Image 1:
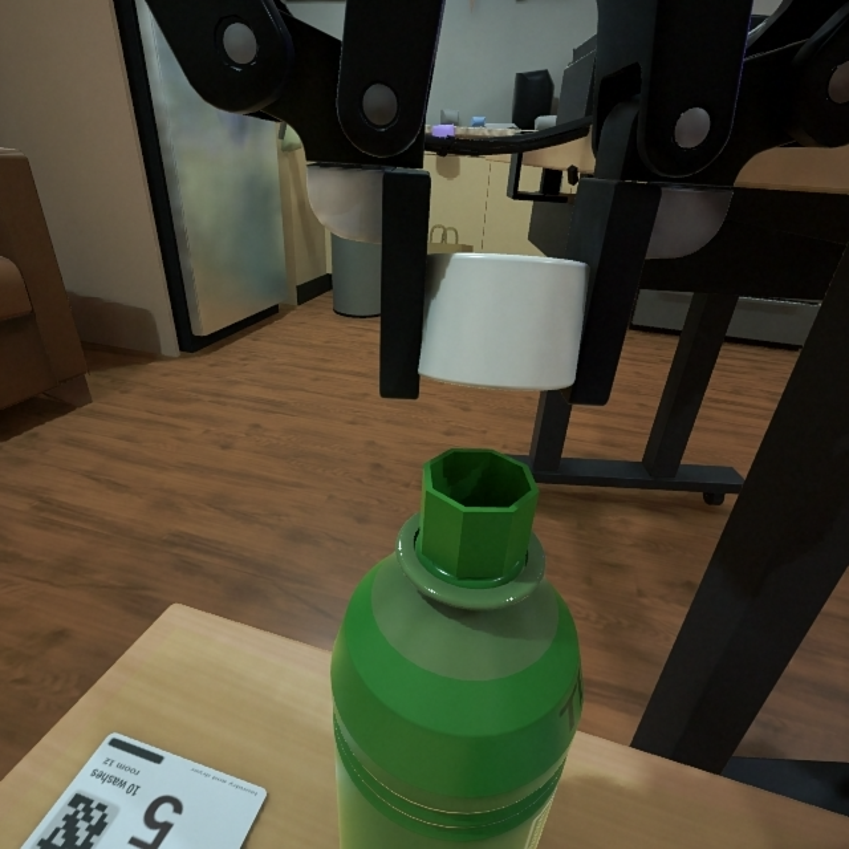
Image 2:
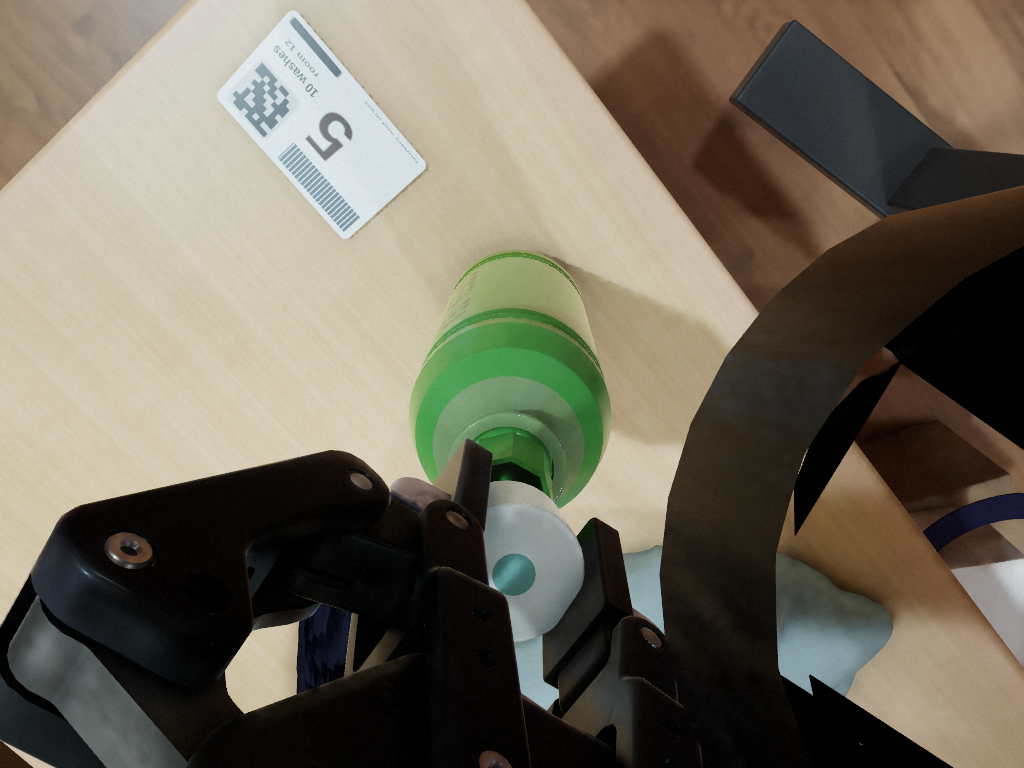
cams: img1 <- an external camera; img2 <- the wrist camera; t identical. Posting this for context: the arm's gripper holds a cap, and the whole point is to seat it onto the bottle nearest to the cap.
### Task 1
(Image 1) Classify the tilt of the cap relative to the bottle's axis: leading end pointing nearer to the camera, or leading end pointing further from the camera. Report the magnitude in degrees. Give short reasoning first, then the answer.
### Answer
If it were straight, the cap would be seen about 68° from end-on
It's seen about 81° from end-on
Its back end leans 81 - 68 = 13° further from the camera, so its leading end points nearer to the camera
Answer: Nearer, 13°

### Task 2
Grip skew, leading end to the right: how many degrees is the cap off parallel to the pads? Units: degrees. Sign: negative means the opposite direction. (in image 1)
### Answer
0
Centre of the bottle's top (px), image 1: (479, 477)
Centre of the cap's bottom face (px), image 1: (491, 375)
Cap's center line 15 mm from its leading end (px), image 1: (499, 293)
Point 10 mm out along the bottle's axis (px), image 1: (484, 435)
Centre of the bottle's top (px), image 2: (505, 500)
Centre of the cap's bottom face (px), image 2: (503, 543)
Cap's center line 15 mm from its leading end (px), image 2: (510, 565)
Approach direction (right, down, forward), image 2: [0.02, -0.31, 0.95]
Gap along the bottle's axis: 22.7 mm
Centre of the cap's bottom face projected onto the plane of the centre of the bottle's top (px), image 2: (505, 499)
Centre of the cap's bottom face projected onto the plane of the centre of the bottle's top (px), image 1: (479, 476)

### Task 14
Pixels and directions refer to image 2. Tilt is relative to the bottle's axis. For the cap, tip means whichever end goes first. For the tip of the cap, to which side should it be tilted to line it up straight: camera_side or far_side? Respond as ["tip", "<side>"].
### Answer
["tip", "camera_side"]

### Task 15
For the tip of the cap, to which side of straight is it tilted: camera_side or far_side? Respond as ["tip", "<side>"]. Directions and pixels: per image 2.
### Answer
["tip", "far_side"]
